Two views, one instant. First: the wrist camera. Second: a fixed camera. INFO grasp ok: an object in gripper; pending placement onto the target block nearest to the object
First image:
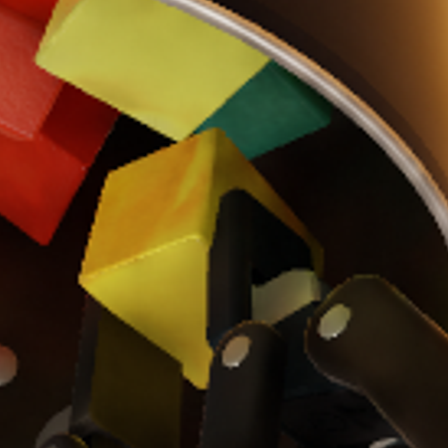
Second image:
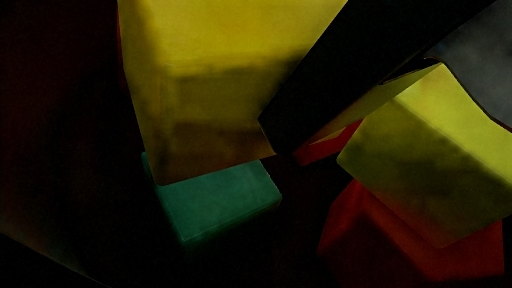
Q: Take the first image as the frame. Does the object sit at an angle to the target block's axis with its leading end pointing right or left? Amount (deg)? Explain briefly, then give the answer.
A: Leading end at (218, 211)
20 mm back along its center line: (206, 285)
If it were straight, that would be at (203, 291)
The difference has a component of 1.6 px right
At about 5.17 px/mm, that's 1.6 / 5.17 = 0.3 mm
Its rear end leans asin(0.3 / 20) = 1° that way, so its leading end points left
Answer: left, 1°
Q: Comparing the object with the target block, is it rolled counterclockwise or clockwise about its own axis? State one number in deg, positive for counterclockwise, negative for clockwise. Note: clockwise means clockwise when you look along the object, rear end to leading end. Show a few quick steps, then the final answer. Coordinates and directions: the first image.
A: Across its leading end, its midline runs from (164, 232) to (275, 188)
Matched to the target block, that would run from (168, 235) to (271, 184)
So it's rolled about 5° clockwise
Answer: -5
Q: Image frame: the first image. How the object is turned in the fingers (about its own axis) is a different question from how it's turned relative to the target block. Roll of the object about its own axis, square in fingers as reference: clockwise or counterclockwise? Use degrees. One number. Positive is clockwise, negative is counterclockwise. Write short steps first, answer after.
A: Across its leading end, its midline runs from (164, 232) to (275, 188)
Square in the fingers, that would run from (169, 237) to (270, 183)
So it's rolled about 7° clockwise
Answer: 7
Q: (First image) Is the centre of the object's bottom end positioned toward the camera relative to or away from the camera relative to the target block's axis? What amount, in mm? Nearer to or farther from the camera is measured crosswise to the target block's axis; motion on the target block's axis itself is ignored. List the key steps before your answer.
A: The first image: leading end at (218, 211), target block at (237, 108)
The second image: leading end at (233, 104), target block at (211, 174)
Let g be the gap along the axis, d the offset away from the first image's camera, and s the offset to the right in the first image
s ≈ -0.1 mm
In the first image it looks 21.4 mm out along the axis: 0.73 g + 0.69 d = 21.4
In the second image it looks 2.6 mm across the axis (right is positive): -0.97 d - 0.25 s = 2.6
Solving: g = 31.8 mm, d = -2.7 mm
Answer: toward, 2.7 mm
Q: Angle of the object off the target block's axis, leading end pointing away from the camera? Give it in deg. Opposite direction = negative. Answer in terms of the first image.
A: 6
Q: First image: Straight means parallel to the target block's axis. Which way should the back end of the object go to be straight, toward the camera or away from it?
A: Away from the camera, by 6°.
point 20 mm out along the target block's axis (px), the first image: (225, 175)
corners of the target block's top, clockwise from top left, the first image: (141, 93), (246, 37), (333, 125), (229, 170)
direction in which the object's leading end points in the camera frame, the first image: [0.10, -0.74, 0.66]
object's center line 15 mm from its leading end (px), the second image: (251, 52)
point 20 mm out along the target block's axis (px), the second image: (217, 134)
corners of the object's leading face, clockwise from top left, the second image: (116, 68), (285, 47), (340, 138), (156, 190)
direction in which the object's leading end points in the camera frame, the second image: [-0.26, 0.51, 0.82]
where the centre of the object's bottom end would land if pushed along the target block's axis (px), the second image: (220, 177)
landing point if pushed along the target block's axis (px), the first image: (238, 101)
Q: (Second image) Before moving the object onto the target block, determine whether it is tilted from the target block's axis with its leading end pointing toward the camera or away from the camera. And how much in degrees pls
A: away, 2°
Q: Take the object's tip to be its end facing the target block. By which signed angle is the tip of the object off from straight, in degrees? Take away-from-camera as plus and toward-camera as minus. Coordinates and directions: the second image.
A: +2°
